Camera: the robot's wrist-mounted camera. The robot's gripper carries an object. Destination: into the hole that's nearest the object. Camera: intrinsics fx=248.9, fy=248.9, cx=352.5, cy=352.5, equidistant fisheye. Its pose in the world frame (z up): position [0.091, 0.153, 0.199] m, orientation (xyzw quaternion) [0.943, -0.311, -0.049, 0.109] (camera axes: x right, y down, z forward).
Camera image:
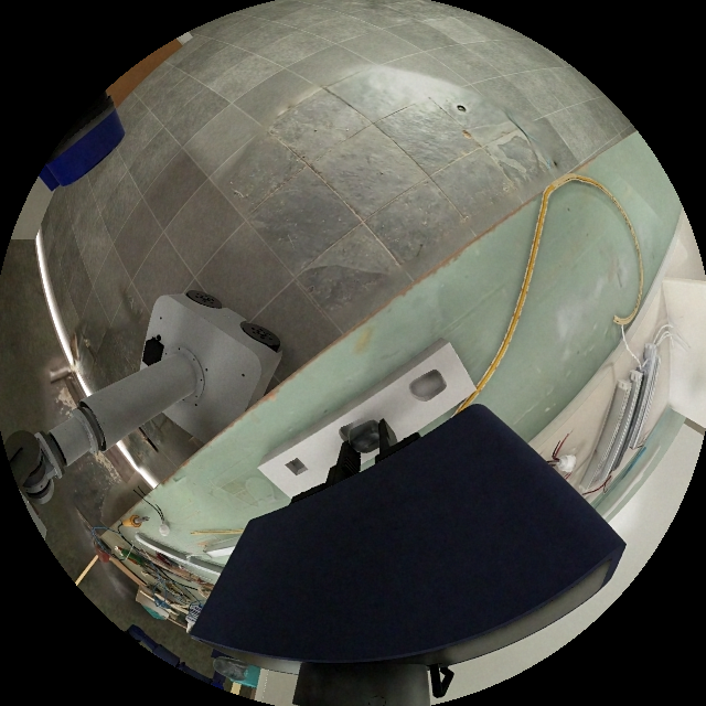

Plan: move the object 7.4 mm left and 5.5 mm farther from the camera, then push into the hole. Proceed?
No. Tilt the object's rear end 5.2 degrees left and 6.4 degrees closer to the camera, pivoting on its leading end. Then make that move, and guide it straight in.
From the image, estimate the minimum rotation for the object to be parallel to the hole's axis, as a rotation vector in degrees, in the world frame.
[-8, -1, 0]
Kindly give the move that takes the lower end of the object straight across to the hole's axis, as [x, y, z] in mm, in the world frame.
[-9.2, -0.2, 0.0]
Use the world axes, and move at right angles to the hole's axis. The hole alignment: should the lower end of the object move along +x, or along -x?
-x
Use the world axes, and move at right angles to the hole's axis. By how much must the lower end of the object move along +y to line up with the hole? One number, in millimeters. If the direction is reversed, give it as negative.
-0.2
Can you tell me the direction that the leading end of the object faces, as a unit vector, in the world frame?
[-0.01, 0.14, -0.99]
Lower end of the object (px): (365, 431)
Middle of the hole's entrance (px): (356, 432)
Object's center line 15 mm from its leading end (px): (367, 443)
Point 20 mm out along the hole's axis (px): (356, 446)
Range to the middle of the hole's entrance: 21.0 cm
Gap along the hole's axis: 7.6 mm
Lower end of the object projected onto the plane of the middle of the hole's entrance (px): (365, 426)
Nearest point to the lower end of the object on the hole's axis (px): (356, 437)
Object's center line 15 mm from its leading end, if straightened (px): (366, 442)
